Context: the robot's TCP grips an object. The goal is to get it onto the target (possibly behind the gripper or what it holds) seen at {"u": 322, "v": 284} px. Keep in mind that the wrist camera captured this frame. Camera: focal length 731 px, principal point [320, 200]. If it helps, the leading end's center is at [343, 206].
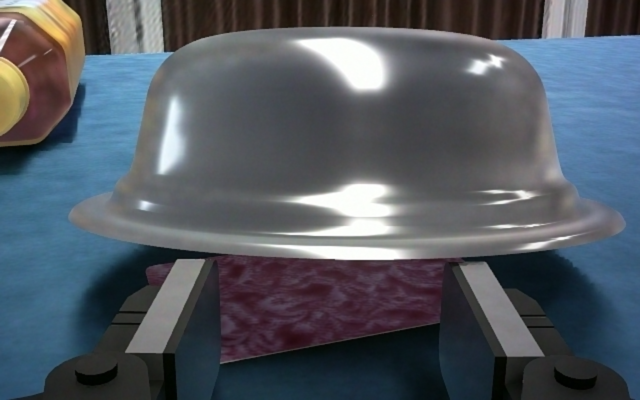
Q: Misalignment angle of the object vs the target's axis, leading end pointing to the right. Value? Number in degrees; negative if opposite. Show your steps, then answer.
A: Leading end at [343, 206]
30 mm back along its center line: [345, 91]
If it were straight, that would be at [344, 93]
The difference has a component of 1.2 px to the right
At about 3.96 px/mm, that's 1.2 / 3.96 = 0.3 mm
Its tail end leans asin(0.3 / 30) = 1° that way, so its leading end points to the left
Answer: -1
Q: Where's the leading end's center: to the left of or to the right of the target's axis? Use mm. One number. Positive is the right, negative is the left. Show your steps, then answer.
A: Leading end at [343, 206], target at [322, 284]
Gap along the axis ≈ 20.6 mm
Pushed straight on, it lands at [343, 278]
Its miss has a component of 21.1 px to the right
Scale that way ≈ 3.73 px/mm
Offset = 21.1 / 3.73 = 5.7 mm
Answer: +5.7
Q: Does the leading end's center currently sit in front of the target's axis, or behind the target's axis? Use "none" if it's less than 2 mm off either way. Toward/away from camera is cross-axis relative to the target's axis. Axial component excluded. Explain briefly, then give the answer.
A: Leading end at [343, 206], target at [322, 284]
Gap along the axis ≈ 20.6 mm
Pushed straight on, it lands at [343, 278]
Its miss has a component of 6.6 px away from the viewer
Scale that way ≈ 1.63 px/mm
Offset = 6.6 / 1.63 = 4.0 mm
Answer: Behind
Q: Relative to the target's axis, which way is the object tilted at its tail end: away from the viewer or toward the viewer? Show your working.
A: If it were straight, the object would be seen about 70° from end-on
It's seen about 83° from end-on
Its tail end leans 83 - 70 = 13° away from the viewer, so its leading end points toward the viewer
Answer: Away
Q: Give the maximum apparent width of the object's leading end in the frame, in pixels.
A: 558
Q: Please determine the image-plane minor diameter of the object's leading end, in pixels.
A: 77
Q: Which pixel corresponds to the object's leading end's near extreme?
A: [350, 259]
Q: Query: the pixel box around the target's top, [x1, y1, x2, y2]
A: [142, 227, 525, 371]
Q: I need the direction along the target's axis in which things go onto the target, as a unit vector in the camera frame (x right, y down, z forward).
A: [0.01, 0.94, 0.33]
